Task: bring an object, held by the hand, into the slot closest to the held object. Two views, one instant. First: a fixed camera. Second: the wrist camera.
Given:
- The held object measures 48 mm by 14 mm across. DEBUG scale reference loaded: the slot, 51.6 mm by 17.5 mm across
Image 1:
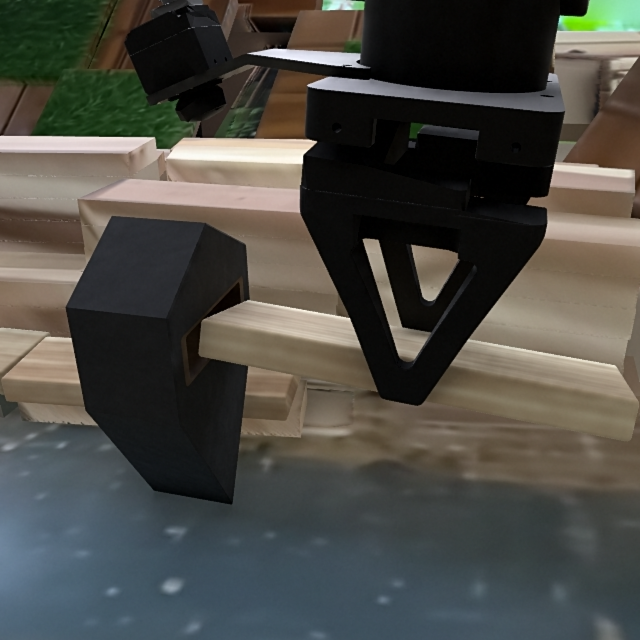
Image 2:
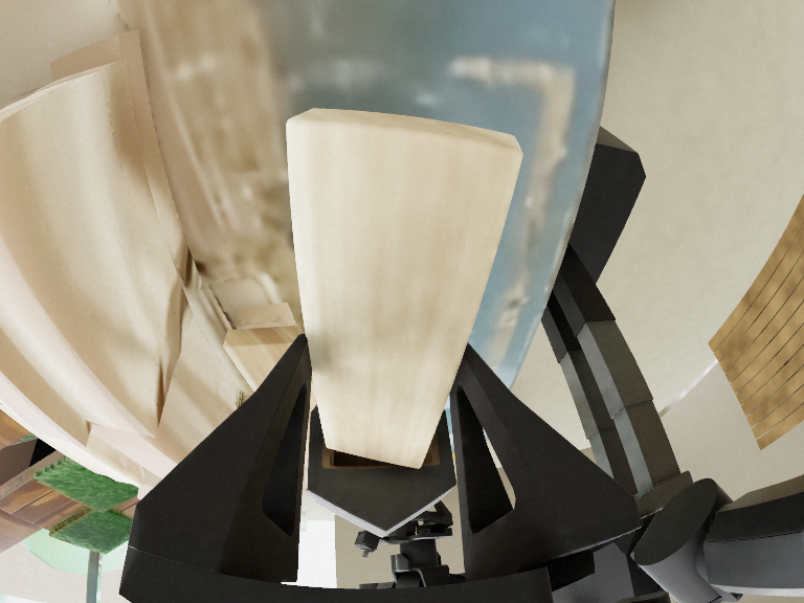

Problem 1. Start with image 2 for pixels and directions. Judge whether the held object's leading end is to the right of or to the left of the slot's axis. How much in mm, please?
2.7 mm left
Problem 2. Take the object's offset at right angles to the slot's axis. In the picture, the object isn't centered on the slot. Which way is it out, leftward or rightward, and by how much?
Leftward, 2.7 mm
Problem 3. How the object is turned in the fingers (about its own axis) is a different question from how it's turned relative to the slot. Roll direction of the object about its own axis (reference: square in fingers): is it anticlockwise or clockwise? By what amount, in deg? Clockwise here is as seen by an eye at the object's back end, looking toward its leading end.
14° clockwise
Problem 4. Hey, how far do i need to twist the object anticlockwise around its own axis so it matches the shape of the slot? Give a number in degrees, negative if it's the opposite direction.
16
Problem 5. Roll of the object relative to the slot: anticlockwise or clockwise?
Clockwise
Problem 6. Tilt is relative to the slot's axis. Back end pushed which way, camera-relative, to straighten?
Toward the camera.
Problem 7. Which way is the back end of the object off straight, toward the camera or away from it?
Away from the camera, by 4°.
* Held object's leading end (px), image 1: (223, 325)
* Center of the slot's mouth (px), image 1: (216, 327)
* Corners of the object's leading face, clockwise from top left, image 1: (200, 319), (246, 299), (243, 331), (196, 356)
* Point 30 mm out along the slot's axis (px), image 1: (290, 335)
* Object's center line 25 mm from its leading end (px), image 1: (284, 337)
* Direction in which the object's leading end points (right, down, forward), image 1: [-0.96, -0.17, 0.22]
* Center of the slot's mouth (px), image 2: (380, 449)
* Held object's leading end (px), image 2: (375, 447)
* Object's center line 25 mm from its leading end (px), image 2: (377, 425)
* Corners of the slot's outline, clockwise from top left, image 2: (329, 434), (429, 432), (433, 463), (329, 466)
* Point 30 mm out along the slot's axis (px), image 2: (383, 427)
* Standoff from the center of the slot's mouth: 1.9 mm
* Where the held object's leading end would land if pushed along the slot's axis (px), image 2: (375, 449)
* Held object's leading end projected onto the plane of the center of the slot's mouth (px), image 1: (219, 325)
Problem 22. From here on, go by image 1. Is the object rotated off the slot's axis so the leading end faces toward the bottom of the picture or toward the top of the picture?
Up
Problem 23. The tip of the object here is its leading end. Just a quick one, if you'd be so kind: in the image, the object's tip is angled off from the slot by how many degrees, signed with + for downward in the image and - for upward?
-4°
